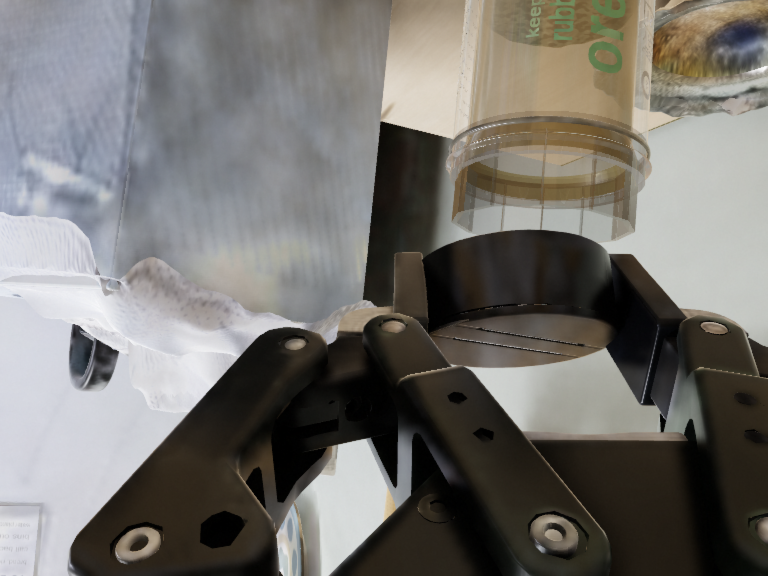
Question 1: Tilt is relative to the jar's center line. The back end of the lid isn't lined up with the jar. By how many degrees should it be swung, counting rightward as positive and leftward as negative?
-9°
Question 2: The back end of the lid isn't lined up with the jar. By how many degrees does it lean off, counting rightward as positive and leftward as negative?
+9°
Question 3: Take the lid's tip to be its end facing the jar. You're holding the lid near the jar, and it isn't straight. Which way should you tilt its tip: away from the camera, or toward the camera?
toward
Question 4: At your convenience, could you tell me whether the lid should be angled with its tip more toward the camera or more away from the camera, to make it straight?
Toward
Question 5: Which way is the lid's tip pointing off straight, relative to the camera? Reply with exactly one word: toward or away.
away
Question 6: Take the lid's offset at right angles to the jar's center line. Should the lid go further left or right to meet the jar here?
right
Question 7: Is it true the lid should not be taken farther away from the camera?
Yes
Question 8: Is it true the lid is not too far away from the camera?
No
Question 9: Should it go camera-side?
Yes.
